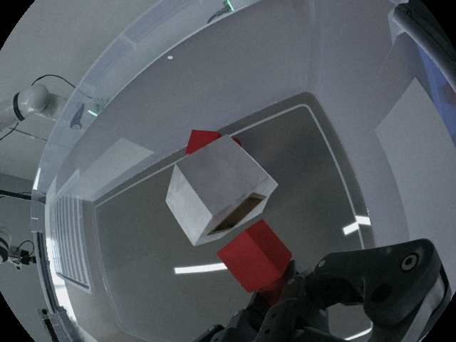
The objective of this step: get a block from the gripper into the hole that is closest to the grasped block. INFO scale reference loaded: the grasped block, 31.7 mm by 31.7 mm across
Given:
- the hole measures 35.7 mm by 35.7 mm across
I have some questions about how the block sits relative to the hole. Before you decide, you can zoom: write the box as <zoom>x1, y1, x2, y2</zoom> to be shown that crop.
<zoom>150, 140, 320, 310</zoom>
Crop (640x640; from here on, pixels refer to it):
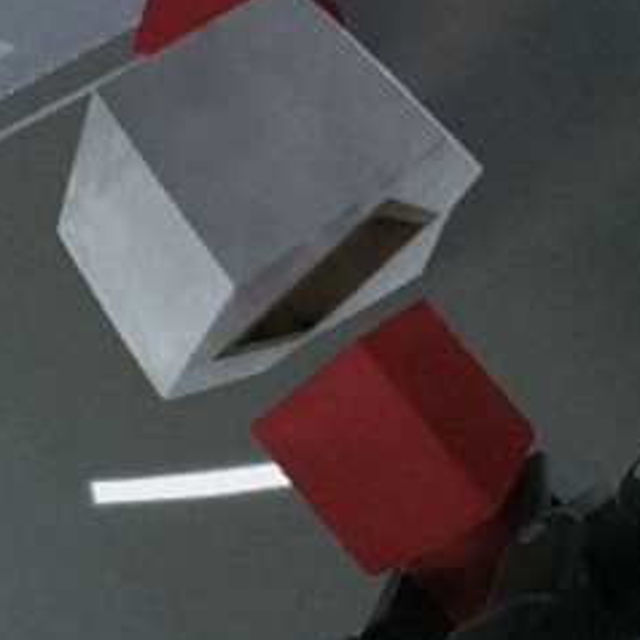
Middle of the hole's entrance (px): (338, 282)
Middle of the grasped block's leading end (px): (338, 361)
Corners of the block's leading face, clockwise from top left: (244, 429), (356, 338), (424, 295), (325, 377)
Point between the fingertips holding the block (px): (501, 529)
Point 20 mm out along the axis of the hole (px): (403, 360)

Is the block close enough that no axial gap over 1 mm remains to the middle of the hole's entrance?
No
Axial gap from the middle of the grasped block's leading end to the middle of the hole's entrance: 1.2 cm
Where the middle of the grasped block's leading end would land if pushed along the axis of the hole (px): (301, 314)
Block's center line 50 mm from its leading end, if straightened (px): (501, 552)

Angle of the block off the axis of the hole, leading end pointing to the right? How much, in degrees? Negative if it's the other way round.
+1

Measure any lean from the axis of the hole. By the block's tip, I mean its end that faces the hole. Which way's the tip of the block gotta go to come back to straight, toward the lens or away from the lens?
Away

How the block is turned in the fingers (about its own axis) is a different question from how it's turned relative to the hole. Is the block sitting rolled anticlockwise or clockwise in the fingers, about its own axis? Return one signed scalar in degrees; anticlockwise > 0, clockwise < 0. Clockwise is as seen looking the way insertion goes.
+12

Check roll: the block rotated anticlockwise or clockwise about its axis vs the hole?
Anticlockwise

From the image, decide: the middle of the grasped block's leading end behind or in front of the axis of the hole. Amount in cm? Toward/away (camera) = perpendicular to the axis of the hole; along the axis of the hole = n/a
Can't tell exactly from this view: somewhere between 0.3 cm in front and 0.8 cm behind. I'd look again from closer, or from another side.
